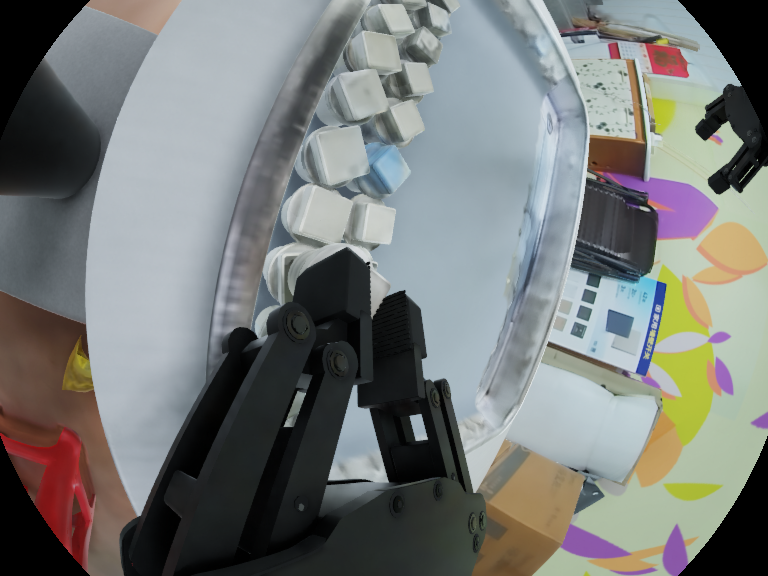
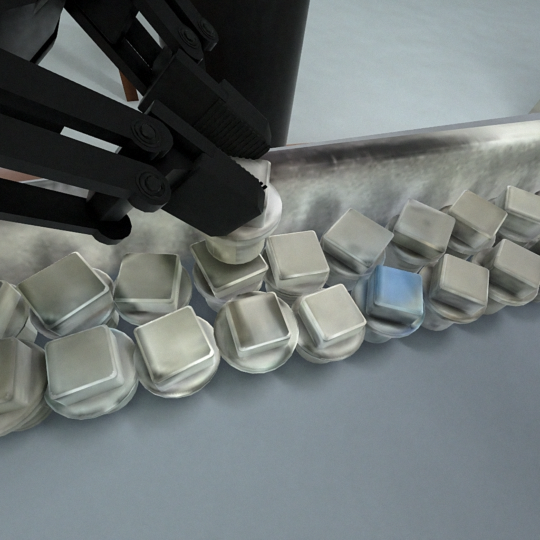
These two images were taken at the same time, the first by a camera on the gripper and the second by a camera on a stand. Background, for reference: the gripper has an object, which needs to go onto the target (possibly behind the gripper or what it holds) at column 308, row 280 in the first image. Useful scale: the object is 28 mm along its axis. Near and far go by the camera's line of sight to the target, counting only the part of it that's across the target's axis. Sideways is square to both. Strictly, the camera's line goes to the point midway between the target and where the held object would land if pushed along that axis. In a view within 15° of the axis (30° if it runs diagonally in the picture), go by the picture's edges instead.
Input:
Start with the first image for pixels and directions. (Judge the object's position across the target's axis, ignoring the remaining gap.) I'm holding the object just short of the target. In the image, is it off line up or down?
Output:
up

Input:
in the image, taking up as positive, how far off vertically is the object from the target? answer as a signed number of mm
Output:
+2.0 mm

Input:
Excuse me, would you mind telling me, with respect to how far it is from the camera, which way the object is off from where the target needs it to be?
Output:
Too near the camera

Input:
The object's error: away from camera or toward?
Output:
Toward the camera.

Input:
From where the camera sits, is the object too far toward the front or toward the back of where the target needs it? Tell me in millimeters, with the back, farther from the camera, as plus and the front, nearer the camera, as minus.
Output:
-2.5 mm
